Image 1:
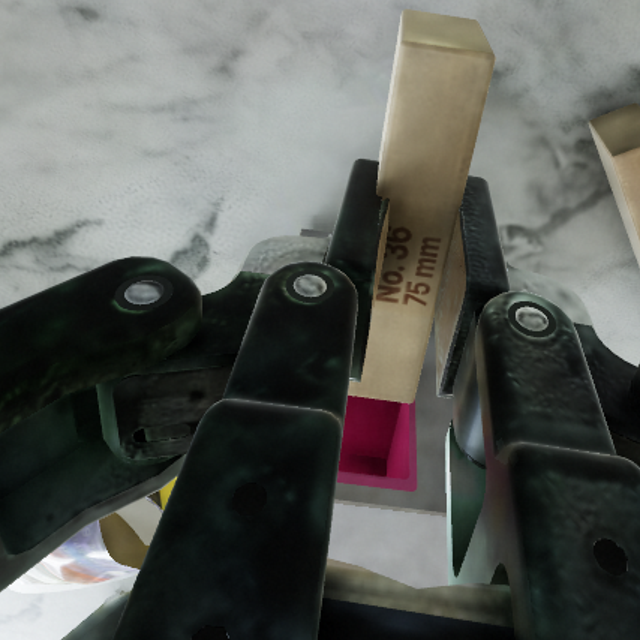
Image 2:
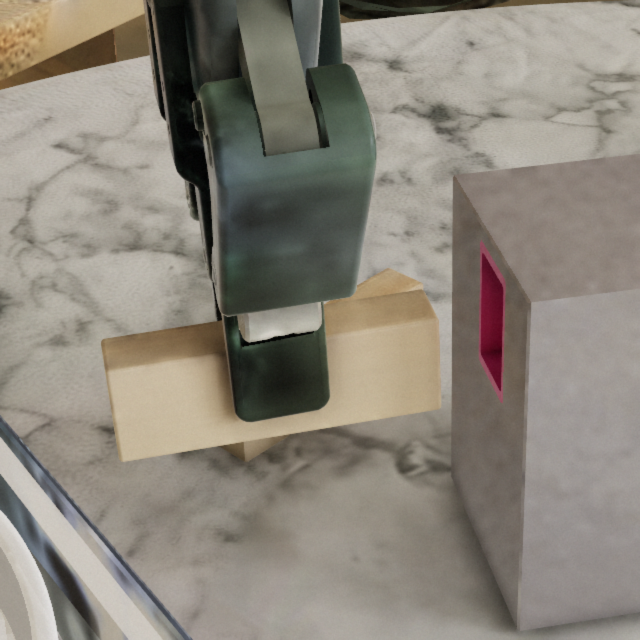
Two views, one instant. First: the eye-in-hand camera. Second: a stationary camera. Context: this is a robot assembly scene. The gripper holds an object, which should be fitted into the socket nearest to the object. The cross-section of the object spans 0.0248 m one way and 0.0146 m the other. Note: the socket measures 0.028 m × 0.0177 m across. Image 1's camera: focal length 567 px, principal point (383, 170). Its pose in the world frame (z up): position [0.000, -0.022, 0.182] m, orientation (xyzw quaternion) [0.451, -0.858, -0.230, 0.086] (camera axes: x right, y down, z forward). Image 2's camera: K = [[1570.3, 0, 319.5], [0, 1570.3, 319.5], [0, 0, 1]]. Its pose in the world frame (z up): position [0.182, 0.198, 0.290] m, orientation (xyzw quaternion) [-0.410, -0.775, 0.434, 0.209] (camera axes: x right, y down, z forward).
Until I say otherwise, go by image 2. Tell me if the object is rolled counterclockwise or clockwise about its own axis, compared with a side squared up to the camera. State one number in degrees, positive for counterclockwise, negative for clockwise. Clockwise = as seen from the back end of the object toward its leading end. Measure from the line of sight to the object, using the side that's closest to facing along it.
-34

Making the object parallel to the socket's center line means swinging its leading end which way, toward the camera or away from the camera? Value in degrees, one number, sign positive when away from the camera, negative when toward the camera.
0

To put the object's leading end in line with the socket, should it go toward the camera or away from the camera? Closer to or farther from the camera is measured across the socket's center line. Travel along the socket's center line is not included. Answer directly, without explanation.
Toward

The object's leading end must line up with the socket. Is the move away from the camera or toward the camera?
Toward

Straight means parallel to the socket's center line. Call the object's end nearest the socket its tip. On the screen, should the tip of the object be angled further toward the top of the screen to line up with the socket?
No

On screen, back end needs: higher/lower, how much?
Higher, 2°

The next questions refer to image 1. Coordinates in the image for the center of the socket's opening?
(371, 417)

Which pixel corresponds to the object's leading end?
(381, 356)

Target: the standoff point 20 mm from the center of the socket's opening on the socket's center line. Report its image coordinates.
(384, 355)

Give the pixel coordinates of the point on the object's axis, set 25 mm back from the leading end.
(398, 268)

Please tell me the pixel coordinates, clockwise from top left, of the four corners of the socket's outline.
(339, 364), (408, 374), (409, 480), (325, 469)

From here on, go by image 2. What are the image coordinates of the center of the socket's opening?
(491, 321)

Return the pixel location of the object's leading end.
(433, 348)

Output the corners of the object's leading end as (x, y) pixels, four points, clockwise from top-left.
(423, 287), (440, 319), (442, 410), (426, 376)

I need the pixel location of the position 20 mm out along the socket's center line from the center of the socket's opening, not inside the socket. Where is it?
(406, 332)

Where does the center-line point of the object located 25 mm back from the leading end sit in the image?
(327, 365)

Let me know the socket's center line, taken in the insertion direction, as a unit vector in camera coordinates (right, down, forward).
[0.98, -0.12, 0.14]

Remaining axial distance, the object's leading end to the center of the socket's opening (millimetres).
13.8 mm

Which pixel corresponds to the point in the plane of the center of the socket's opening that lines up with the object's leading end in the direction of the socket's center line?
(491, 341)

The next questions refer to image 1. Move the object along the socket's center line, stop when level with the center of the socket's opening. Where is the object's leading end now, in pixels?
(372, 398)

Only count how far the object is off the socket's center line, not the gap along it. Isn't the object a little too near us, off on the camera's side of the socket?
No

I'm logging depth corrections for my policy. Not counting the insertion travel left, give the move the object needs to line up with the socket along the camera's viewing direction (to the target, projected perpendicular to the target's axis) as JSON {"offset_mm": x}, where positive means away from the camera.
{"offset_mm": -5.2}
